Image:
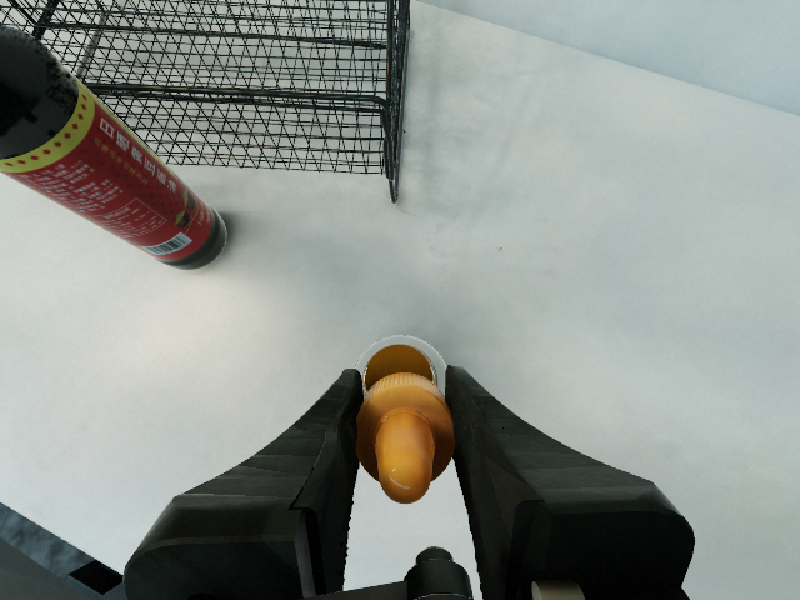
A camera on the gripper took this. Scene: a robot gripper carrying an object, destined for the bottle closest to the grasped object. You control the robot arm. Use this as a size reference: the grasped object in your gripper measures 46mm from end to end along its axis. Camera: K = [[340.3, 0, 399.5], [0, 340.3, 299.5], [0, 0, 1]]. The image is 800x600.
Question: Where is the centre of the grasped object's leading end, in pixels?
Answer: (404, 417)
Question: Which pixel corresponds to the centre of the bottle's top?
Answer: (398, 378)
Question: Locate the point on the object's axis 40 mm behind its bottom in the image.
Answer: (405, 471)
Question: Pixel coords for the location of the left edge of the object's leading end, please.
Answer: (359, 417)
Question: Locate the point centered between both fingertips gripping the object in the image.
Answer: (403, 390)
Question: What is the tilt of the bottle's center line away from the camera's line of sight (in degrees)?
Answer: 2.9 degrees
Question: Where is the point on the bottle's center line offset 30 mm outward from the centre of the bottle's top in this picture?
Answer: (397, 373)
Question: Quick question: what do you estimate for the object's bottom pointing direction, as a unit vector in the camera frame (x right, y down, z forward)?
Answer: [0.01, 0.04, 1.00]
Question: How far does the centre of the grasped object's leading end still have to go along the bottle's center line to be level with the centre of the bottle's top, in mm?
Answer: Unclear from nearly end-on: about 1 to 15 mm. A side view would help.
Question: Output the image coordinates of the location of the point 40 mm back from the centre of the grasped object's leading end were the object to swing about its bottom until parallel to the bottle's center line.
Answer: (404, 428)
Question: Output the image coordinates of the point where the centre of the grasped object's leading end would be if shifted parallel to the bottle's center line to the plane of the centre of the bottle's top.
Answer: (404, 416)
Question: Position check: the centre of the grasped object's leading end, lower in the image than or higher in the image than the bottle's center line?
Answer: Lower
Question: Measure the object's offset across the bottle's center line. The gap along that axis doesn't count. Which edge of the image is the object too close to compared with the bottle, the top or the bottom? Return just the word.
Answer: bottom
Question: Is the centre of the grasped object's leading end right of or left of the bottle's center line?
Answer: Right
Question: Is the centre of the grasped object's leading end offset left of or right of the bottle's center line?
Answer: Right
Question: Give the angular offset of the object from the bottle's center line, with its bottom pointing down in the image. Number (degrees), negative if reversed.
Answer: -13.5
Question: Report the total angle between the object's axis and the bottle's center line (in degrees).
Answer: 13.5 degrees
